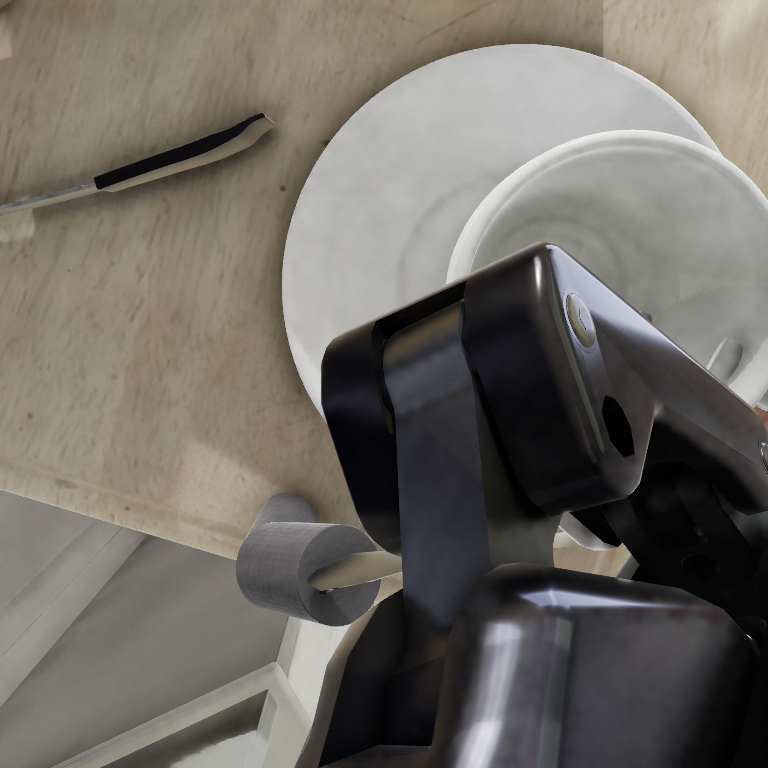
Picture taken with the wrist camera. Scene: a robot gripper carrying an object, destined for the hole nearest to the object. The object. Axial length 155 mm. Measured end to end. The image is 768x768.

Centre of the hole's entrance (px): (341, 575)
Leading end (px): (314, 575)
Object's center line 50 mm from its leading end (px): (409, 561)
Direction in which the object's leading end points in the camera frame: [-0.60, 0.26, 0.76]
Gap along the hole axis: 3.4 mm
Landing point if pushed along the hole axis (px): (309, 574)
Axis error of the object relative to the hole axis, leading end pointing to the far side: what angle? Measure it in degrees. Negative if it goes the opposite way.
-1
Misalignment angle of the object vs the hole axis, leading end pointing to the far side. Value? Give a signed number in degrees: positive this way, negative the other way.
-1
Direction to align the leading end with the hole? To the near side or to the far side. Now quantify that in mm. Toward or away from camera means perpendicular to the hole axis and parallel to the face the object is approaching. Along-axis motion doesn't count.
Far side, 12.2 mm
